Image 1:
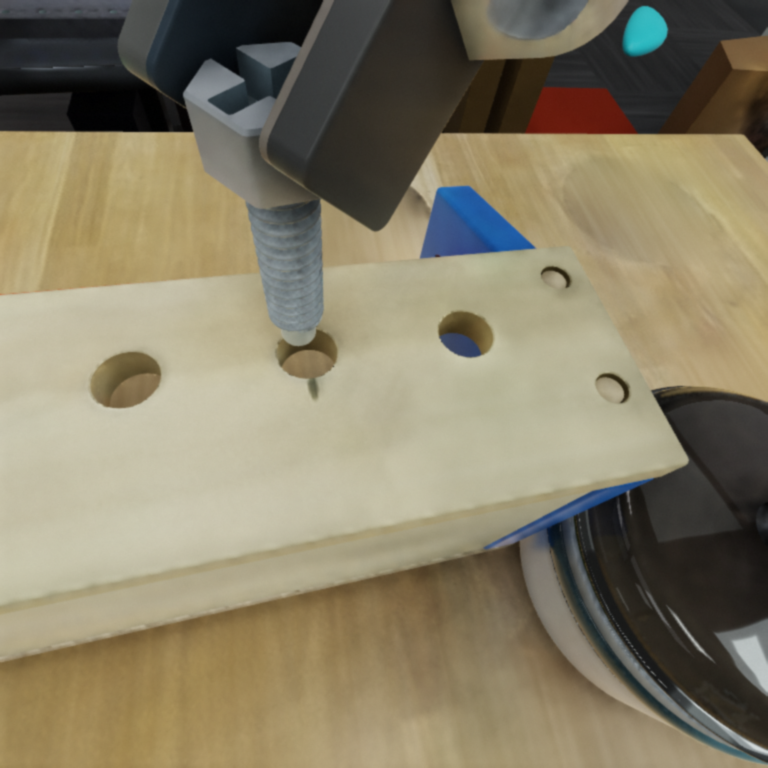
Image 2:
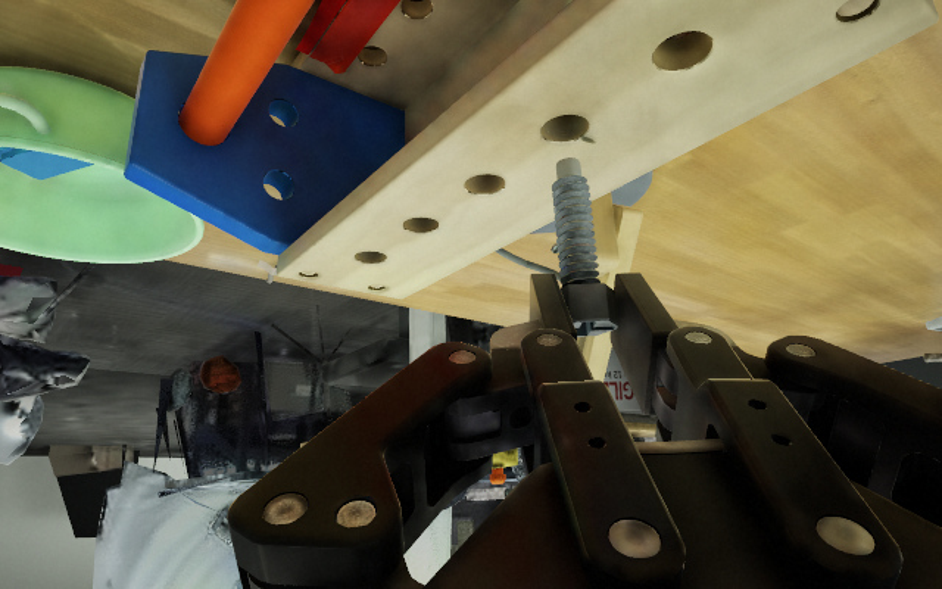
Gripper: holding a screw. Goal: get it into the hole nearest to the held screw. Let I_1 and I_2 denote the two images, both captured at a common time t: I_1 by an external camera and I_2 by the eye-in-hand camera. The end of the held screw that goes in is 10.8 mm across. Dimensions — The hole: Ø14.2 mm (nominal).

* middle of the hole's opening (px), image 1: (307, 351)
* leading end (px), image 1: (298, 333)
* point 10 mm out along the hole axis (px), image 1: (305, 327)
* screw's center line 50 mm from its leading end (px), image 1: (271, 93)
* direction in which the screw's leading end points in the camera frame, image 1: [-0.10, 0.47, 0.88]
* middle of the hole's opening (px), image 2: (565, 129)
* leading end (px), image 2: (567, 163)
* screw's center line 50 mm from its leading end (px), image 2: (584, 324)
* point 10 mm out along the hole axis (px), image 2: (568, 158)
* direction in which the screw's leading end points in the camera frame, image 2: [-0.04, -0.95, 0.31]
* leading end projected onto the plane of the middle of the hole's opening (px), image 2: (564, 133)
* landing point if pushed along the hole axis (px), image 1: (301, 358)
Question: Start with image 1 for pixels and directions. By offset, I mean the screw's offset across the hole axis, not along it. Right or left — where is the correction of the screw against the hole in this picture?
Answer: Right
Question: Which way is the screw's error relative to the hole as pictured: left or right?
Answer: Left
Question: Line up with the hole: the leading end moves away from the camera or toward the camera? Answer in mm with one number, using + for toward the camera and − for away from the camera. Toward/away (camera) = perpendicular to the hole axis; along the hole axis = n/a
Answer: -1.6
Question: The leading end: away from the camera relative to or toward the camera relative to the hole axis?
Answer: toward
